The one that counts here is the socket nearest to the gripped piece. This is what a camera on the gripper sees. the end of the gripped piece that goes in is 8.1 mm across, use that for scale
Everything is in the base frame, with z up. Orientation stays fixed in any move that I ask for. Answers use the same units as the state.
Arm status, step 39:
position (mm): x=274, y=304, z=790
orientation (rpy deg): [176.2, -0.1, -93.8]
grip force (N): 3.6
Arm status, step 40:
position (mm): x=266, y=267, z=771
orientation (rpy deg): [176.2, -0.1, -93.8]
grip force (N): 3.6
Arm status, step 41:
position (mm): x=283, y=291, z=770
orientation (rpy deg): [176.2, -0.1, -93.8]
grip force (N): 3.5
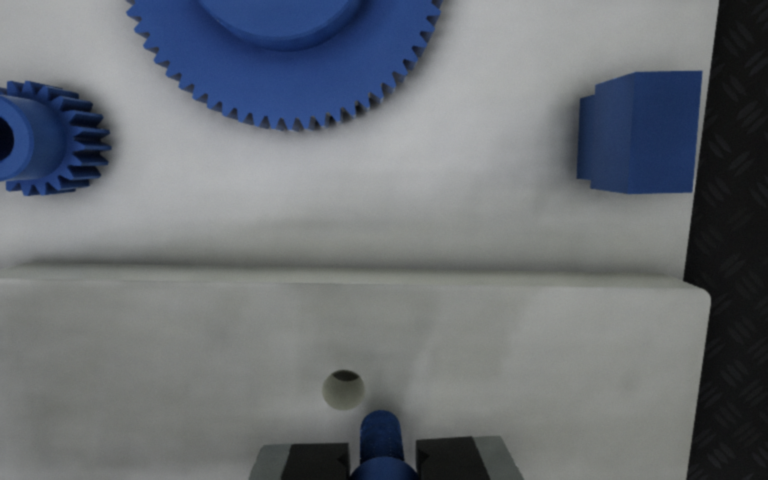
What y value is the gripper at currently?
291 mm
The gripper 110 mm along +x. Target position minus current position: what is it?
x=110, y=0, z=0
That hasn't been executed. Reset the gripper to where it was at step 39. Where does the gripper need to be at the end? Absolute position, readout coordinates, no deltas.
x=274, y=304, z=790
